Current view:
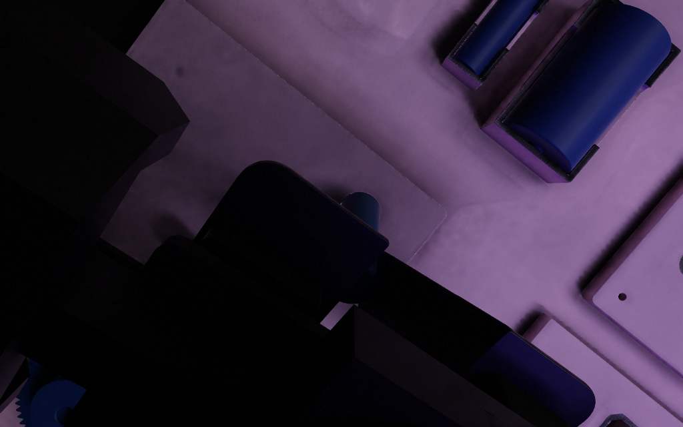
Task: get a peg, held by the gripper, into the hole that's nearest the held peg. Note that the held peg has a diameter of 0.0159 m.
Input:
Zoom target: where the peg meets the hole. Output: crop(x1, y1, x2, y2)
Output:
crop(320, 160, 420, 260)
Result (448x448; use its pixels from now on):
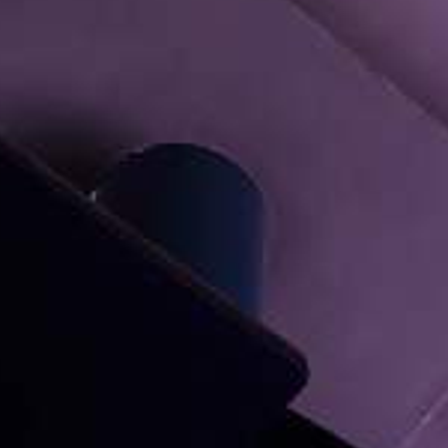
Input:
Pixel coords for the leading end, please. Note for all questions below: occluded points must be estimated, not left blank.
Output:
(178, 219)
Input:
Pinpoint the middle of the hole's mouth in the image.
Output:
(174, 234)
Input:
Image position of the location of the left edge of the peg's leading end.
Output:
(91, 217)
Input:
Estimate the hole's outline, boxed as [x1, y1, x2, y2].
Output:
[84, 143, 264, 323]
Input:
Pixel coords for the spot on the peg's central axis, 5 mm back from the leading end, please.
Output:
(175, 246)
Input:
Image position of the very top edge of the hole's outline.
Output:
(174, 143)
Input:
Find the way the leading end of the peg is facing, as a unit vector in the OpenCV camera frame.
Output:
[0.10, -0.48, 0.87]
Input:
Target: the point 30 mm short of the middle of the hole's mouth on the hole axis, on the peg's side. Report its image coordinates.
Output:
(173, 255)
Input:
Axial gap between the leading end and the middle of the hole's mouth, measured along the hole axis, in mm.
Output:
Hard to tell from nearly end-on: about 0 to 18 mm. A look from the side would settle it.
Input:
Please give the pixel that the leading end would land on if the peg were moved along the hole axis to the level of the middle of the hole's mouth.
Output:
(178, 215)
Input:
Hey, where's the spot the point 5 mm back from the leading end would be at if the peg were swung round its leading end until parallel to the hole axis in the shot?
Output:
(179, 222)
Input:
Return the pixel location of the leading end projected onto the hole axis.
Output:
(174, 239)
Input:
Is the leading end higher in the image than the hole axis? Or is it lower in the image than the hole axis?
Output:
Higher
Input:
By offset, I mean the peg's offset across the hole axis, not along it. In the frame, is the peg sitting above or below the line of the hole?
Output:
Above
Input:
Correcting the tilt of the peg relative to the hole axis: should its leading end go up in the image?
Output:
No
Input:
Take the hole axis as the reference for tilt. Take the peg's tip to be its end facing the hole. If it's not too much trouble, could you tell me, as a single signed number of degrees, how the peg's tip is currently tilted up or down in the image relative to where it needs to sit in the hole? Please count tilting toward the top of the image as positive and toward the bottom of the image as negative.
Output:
+25.2°
